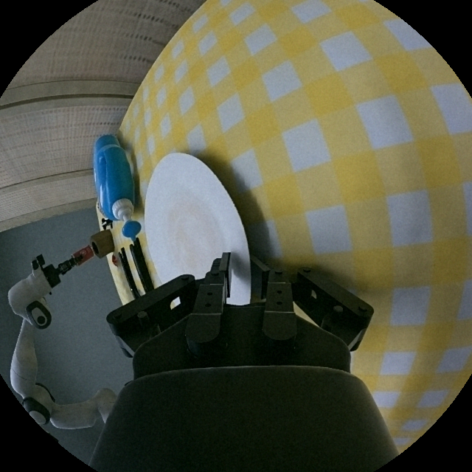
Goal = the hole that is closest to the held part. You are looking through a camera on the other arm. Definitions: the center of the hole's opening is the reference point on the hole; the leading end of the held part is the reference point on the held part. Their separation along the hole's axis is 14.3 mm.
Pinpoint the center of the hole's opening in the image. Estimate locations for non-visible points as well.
(95, 247)
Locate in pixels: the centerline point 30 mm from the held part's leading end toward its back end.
(85, 254)
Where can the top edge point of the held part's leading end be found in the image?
(88, 244)
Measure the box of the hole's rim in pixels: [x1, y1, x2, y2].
[91, 241, 98, 254]
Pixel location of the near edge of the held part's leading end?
(93, 249)
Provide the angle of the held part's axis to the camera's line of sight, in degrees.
73°
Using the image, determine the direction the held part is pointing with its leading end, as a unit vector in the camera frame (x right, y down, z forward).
[0.39, -0.41, 0.82]
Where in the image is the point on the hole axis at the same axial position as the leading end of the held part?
(92, 249)
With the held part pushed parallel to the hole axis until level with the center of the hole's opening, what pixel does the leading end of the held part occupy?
(94, 248)
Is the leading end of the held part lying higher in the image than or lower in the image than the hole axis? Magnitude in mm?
Hard to tell from this view: probably between 11 mm higher and 5 mm lower. A closer look or another angle would help.
